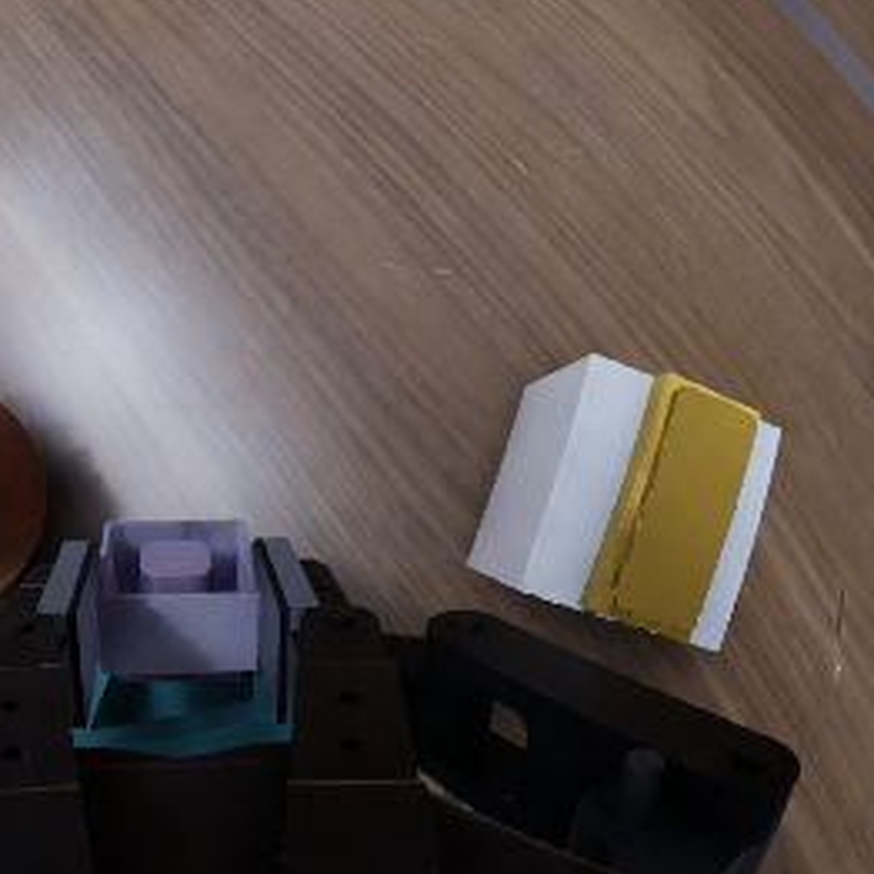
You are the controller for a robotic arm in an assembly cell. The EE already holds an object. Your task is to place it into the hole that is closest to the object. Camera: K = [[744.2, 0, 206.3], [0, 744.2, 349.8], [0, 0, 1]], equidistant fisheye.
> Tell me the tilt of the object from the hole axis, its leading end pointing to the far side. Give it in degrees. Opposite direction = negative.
13

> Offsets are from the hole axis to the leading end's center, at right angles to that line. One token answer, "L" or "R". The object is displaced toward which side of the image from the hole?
R

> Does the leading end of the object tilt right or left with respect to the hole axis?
Left

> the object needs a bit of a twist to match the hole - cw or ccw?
cw

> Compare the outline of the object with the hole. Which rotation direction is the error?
Counterclockwise

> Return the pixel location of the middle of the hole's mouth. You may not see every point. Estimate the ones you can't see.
(177, 675)

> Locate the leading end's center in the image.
(178, 645)

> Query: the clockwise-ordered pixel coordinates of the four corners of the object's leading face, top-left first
(121, 612), (233, 610), (243, 680), (116, 683)

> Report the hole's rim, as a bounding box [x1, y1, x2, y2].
[89, 624, 253, 730]

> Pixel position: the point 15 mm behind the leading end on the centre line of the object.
(177, 590)

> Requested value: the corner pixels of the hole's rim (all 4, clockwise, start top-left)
(117, 653), (253, 624), (253, 700), (89, 730)

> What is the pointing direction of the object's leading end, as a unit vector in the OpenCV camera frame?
[0.01, 0.97, 0.25]

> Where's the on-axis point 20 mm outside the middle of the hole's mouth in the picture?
(151, 599)

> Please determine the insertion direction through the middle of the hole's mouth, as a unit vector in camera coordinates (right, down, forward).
[0.27, 0.96, 0.08]

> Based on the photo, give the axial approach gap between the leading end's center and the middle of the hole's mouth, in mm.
7

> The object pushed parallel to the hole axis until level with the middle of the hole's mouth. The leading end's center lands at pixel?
(187, 672)
